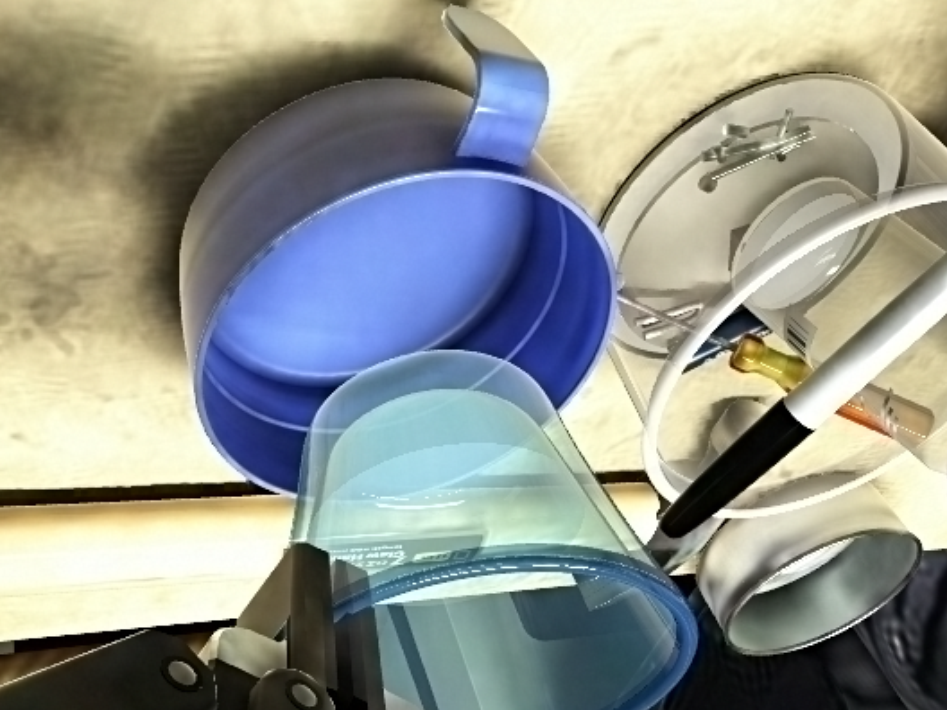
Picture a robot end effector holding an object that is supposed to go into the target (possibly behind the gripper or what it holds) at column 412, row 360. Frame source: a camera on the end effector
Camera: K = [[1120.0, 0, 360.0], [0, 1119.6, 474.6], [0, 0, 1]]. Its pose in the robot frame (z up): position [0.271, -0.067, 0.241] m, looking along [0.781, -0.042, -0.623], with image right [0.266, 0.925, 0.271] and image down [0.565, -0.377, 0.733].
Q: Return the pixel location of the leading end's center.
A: (426, 429)

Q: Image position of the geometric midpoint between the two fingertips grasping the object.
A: (302, 594)

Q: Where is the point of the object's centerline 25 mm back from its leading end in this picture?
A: (445, 523)

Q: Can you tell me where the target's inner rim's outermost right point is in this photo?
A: (610, 272)

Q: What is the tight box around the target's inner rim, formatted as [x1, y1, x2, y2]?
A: [203, 177, 610, 499]

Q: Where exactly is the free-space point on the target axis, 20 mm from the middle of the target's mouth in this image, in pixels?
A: (438, 418)

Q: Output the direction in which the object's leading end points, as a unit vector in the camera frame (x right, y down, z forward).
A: [-0.12, -0.79, 0.61]

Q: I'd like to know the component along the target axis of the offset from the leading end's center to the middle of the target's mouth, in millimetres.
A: 34 mm

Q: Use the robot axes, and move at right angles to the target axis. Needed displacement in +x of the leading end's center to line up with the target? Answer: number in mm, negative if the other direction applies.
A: 15

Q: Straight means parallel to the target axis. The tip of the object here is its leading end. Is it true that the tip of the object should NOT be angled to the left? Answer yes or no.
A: no

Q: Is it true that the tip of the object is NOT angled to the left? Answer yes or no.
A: yes

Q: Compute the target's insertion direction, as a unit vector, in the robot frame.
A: [0.00, 0.00, -1.00]

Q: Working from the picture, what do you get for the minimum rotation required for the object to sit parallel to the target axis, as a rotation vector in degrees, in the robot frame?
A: [-9, 0, 0]

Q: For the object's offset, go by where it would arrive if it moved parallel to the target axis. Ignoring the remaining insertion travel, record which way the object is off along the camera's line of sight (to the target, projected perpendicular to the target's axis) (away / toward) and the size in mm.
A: Toward, 15 mm

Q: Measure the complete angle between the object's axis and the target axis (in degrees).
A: 9°
